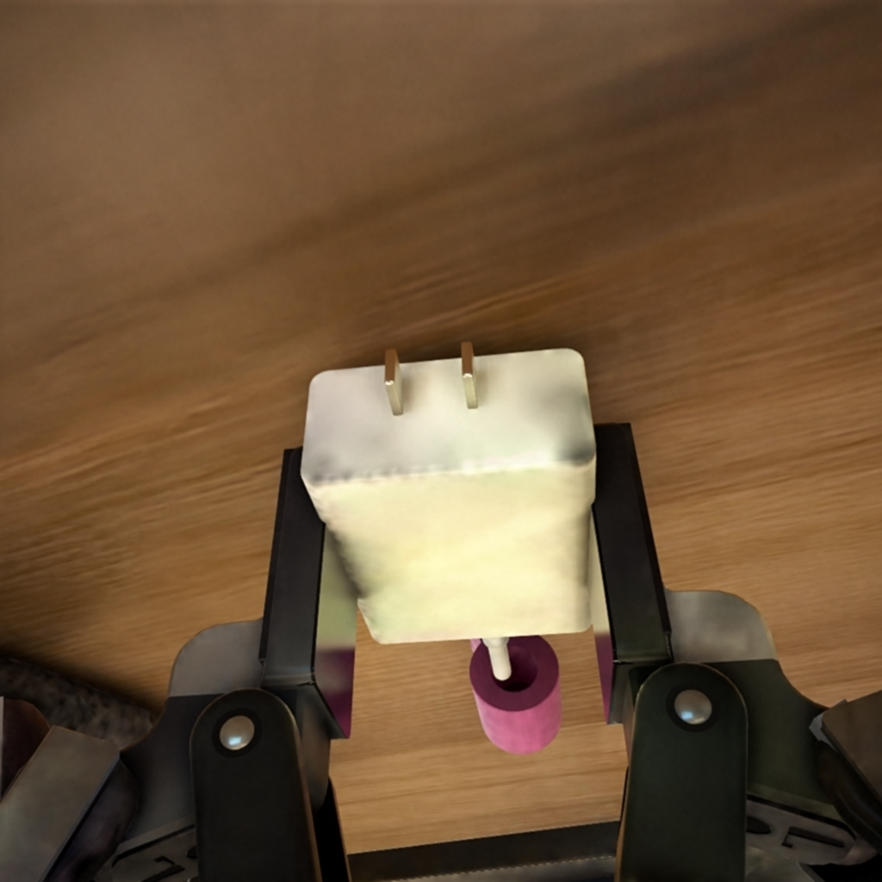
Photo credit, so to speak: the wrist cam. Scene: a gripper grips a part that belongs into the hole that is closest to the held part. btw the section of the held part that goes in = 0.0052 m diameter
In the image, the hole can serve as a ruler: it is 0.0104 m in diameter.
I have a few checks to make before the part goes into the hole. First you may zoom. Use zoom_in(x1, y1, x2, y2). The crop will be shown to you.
zoom_in(440, 580, 590, 730)
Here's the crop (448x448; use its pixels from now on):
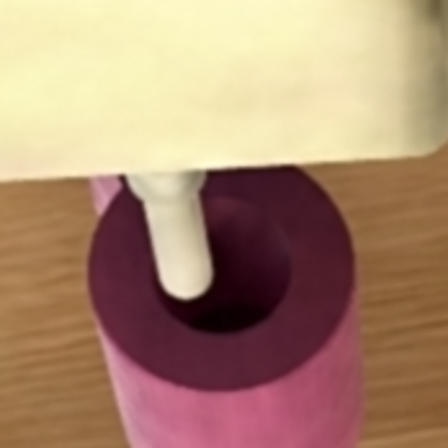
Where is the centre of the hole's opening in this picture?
[220, 264]
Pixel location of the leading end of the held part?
[186, 273]
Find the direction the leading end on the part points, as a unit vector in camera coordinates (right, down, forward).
[0.13, 0.61, 0.79]
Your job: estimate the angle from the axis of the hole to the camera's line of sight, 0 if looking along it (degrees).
24°
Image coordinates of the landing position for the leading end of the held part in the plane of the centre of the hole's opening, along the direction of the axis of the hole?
[191, 300]
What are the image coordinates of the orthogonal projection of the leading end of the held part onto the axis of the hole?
[215, 236]
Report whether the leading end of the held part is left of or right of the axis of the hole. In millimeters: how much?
left, 2 mm
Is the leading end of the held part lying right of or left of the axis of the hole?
left
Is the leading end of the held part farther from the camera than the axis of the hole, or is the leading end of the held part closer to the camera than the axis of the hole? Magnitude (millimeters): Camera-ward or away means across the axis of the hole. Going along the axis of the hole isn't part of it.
closer, 2 mm
